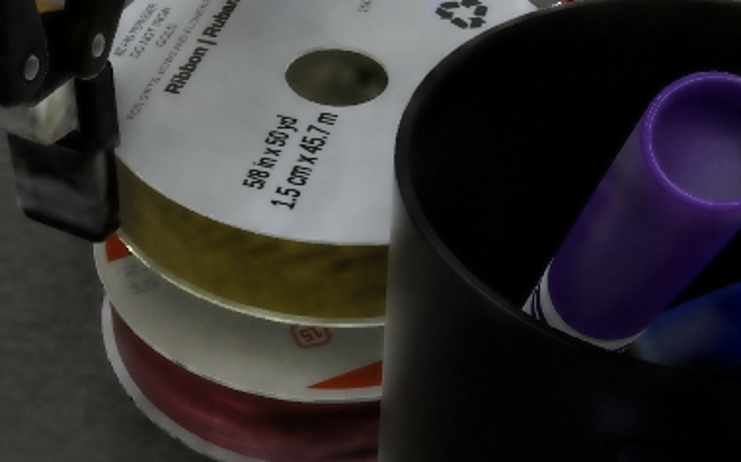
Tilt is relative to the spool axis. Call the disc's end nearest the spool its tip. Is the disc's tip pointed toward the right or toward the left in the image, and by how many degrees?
Toward the left, 2°
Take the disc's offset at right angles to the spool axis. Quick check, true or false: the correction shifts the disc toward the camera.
True
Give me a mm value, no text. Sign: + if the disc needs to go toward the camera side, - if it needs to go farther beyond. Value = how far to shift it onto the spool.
5.6
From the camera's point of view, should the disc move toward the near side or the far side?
Toward the near side.
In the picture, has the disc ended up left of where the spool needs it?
No
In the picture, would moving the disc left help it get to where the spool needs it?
Yes
